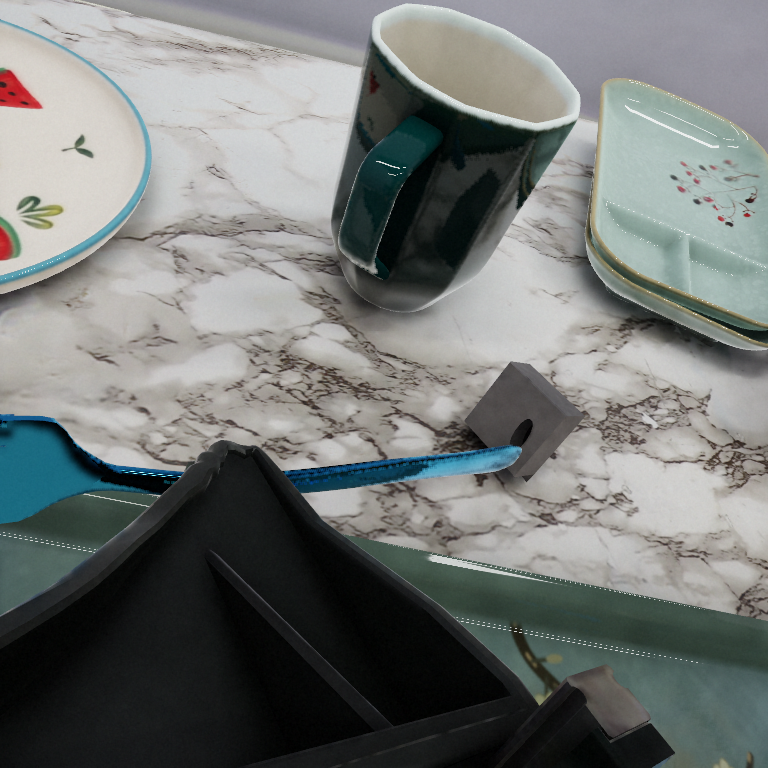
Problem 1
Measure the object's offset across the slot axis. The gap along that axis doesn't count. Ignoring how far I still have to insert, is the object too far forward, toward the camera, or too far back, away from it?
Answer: It's too far forward.

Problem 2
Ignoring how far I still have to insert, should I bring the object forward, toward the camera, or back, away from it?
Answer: I should bring it back.

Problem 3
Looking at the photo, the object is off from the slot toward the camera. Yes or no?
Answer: Yes

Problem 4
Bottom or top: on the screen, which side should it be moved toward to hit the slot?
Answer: top

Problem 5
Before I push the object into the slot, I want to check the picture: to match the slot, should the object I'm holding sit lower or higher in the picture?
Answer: higher

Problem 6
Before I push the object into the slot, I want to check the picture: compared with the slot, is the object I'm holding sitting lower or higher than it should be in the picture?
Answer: lower
